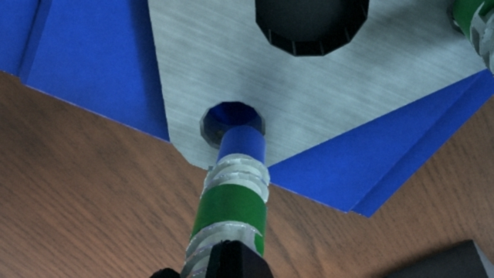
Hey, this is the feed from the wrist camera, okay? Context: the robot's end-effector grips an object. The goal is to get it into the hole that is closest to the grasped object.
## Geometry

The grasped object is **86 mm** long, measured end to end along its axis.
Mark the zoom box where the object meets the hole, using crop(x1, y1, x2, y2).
crop(160, 38, 400, 278)
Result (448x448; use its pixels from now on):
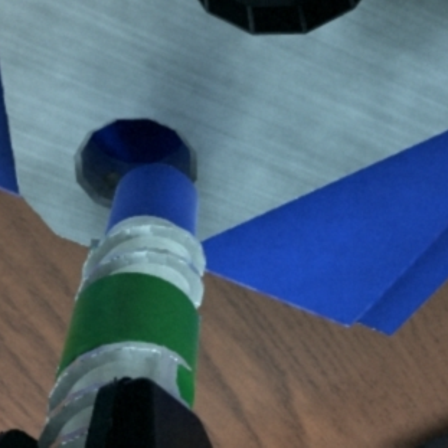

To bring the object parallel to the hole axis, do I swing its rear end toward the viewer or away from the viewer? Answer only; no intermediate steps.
away

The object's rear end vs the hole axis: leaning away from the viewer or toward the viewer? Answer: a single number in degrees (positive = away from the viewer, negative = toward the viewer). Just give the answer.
-7

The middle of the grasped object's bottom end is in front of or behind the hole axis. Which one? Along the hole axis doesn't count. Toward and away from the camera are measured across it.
behind

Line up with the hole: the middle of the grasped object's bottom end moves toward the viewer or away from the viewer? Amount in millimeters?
4 mm toward

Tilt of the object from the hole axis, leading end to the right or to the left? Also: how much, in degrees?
5° right

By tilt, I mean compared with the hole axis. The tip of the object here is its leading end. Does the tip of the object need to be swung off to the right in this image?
No.
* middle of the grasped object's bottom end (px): (158,192)
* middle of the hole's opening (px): (135,167)
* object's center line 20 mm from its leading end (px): (147,252)
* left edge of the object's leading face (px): (120,189)
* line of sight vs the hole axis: 38°
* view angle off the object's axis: 32°
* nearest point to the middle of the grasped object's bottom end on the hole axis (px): (135,176)
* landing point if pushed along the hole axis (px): (158,183)
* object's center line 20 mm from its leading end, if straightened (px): (156,264)
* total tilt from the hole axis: 9°
